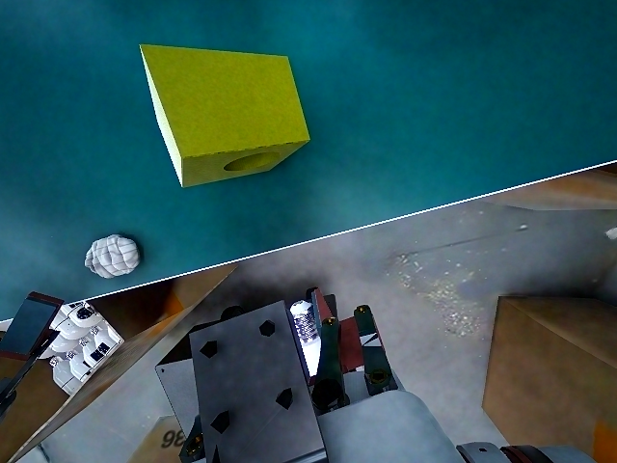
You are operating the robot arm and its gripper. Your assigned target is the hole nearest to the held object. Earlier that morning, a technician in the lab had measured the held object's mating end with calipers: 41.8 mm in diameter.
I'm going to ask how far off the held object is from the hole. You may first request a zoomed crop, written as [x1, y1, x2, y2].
[160, 50, 440, 330]
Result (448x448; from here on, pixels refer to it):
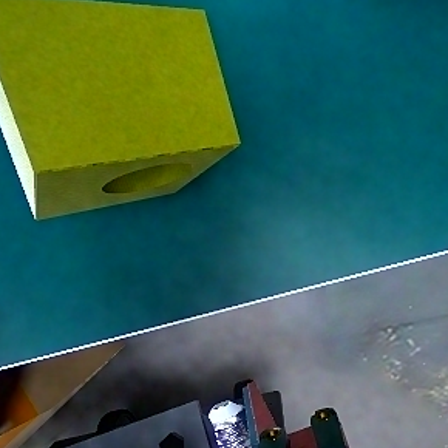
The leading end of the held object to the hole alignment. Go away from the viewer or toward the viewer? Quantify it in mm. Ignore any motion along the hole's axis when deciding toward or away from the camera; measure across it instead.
Unclear from this view: somewhere between 2 mm toward and 12 mm away. I'd look again from closer, or from another side.
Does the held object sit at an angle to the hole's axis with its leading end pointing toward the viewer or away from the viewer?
Away
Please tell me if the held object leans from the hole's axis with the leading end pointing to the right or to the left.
Left
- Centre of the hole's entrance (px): (149, 179)
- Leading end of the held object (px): (220, 404)
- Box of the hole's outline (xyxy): [102, 163, 193, 193]
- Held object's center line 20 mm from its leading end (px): (233, 441)
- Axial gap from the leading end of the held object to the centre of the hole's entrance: 116 mm
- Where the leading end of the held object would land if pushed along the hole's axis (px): (149, 178)
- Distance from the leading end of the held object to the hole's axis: 2 mm
